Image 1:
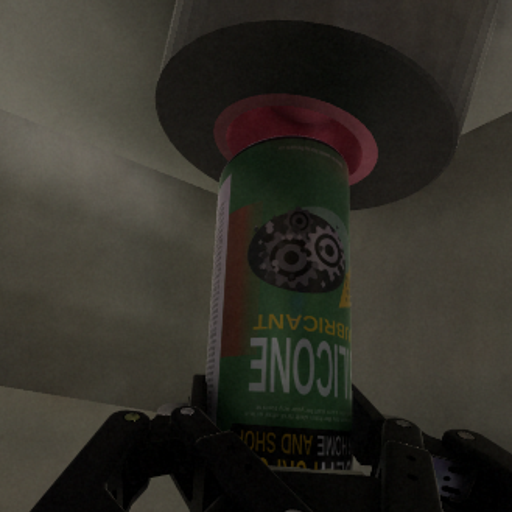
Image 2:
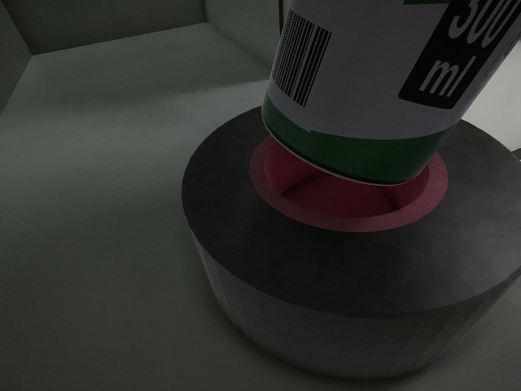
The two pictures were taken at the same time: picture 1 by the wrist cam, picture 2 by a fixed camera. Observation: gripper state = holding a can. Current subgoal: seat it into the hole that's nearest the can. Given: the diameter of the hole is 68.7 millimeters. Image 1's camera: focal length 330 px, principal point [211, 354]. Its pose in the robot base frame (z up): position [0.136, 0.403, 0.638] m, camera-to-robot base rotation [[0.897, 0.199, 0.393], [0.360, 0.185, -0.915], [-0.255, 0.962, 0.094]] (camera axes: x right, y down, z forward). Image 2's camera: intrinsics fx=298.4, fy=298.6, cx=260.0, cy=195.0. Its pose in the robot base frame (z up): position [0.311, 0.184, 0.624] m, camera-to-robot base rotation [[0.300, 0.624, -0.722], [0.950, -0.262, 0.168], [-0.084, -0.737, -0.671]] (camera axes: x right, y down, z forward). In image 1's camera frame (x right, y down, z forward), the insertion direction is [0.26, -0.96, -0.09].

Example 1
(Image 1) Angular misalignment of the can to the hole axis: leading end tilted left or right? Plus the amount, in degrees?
12° left

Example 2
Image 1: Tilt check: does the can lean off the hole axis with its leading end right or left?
left

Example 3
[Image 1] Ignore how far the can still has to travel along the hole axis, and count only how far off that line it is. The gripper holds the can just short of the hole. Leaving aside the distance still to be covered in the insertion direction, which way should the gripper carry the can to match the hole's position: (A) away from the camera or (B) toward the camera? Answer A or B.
B

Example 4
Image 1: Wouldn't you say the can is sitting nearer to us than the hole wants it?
No

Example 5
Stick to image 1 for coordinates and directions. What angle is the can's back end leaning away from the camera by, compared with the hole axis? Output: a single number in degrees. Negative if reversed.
-15

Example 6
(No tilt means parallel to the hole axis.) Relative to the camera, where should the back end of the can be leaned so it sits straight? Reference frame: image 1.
Away from the camera

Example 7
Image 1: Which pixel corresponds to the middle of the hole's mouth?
[291, 153]

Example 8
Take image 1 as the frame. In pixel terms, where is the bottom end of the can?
[281, 183]

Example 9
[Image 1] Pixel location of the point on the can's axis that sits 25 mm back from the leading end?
[280, 226]

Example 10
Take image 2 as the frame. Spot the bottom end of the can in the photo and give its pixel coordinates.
[338, 136]

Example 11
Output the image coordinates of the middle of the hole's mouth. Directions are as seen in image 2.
[342, 160]

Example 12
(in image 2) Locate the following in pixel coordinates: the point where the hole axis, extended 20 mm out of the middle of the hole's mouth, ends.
[347, 119]

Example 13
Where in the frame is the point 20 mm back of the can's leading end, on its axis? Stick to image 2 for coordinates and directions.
[361, 88]

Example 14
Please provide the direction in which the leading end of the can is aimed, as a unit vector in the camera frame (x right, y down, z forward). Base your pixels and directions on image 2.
[-0.25, 0.74, 0.63]

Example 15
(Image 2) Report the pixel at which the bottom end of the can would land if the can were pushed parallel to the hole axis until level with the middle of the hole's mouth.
[335, 164]

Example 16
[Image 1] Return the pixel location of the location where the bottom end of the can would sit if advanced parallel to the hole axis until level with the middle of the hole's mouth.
[288, 157]

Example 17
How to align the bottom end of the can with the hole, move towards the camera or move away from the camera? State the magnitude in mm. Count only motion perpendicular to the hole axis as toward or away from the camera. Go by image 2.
3.1 mm away

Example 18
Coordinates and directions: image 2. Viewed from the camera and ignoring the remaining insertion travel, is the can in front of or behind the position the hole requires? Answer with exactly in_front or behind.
in_front

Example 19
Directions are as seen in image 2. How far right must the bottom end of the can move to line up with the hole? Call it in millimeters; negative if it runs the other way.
2.7
